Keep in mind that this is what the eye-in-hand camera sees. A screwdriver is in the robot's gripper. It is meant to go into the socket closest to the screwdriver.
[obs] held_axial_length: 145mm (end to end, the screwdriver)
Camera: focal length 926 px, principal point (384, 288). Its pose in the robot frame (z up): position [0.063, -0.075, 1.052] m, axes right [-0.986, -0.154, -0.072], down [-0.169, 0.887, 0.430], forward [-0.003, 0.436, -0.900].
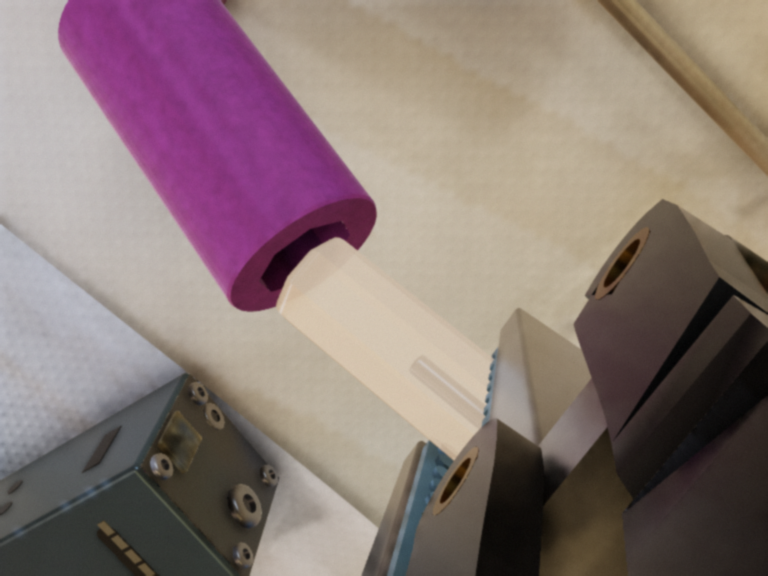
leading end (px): (306, 273)
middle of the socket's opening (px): (305, 257)
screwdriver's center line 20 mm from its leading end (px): (404, 354)
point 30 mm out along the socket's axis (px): (408, 400)
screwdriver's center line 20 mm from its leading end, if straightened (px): (379, 376)
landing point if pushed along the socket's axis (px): (283, 241)
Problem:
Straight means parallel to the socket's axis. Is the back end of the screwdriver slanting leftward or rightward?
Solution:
It slants rightward.
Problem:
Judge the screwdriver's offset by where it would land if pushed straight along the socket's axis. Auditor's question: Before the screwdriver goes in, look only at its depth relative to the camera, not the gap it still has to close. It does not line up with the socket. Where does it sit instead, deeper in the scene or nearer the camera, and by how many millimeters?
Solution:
Nearer the camera, 10.3 mm
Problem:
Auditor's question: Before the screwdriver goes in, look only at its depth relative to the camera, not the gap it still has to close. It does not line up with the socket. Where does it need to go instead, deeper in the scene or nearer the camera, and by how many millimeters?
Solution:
Deeper in the scene, 10.3 mm
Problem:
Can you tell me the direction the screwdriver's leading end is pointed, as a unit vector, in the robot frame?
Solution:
[0.85, -0.31, -0.43]
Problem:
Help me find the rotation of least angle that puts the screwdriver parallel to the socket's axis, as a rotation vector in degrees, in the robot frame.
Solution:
[-1, 10, -10]
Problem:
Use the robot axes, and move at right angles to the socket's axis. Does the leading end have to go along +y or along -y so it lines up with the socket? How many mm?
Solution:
5.7 mm +y
